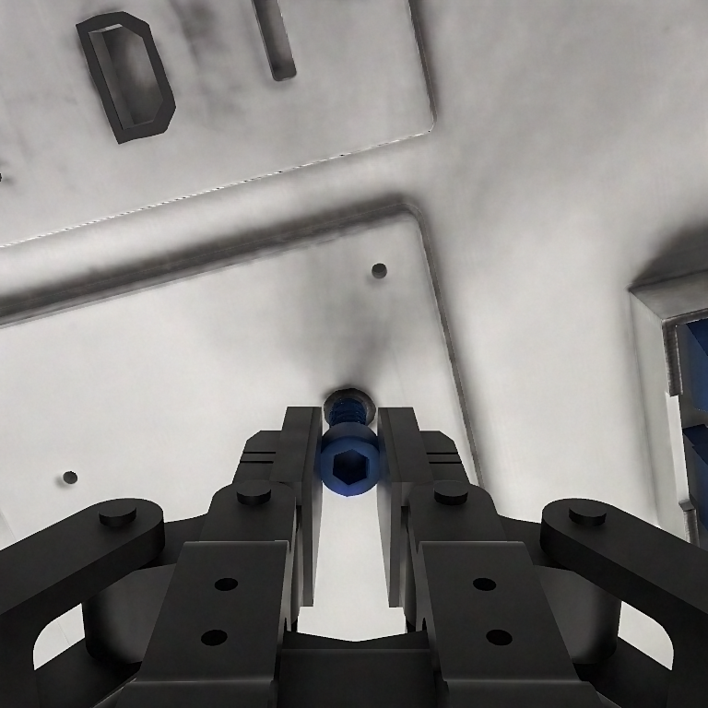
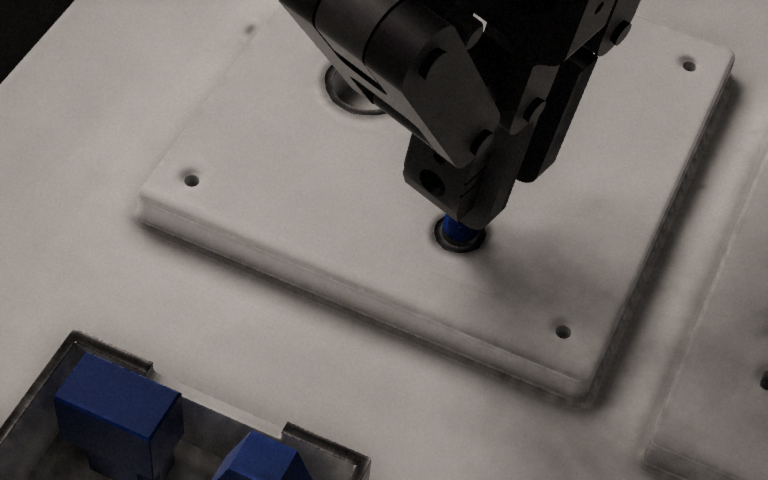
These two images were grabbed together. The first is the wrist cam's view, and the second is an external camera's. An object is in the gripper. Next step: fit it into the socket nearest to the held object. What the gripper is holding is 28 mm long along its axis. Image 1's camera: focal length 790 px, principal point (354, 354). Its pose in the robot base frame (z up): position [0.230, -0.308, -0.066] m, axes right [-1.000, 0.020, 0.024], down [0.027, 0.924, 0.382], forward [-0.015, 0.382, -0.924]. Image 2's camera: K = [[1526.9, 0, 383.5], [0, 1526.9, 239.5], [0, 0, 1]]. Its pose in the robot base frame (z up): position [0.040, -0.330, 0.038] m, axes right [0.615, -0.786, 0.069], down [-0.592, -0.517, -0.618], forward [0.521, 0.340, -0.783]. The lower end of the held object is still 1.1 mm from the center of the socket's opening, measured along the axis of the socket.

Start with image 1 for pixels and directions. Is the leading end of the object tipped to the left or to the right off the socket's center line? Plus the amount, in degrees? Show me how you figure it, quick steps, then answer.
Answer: Leading end at (347, 414)
20 mm back along its center line: (349, 450)
If it were straight, that would be at (349, 458)
The difference has a component of 0.6 px to the right
At about 4.94 px/mm, that's 0.6 / 4.94 = 0.1 mm
Its rear end leans asin(0.1 / 20) = 0° that way
So: 0°
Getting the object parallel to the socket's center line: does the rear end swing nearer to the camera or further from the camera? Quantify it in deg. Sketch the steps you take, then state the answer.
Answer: If it were straight, the object would be seen about 27° from end-on
It's seen about 21° from end-on
Its rear end leans 27 - 21 = 6° nearer to the camera, so its leading end points further from the camera
So: further, 6°
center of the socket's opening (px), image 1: (349, 411)
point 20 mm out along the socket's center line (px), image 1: (351, 455)
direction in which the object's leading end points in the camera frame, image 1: [-0.03, -0.29, 0.96]
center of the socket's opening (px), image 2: (459, 232)
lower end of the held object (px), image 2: (460, 227)
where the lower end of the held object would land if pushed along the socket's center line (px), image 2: (459, 230)
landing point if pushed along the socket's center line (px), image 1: (347, 412)
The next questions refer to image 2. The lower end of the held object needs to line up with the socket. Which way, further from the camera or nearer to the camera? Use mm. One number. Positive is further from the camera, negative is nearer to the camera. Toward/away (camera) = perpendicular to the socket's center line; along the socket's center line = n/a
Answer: -0.5
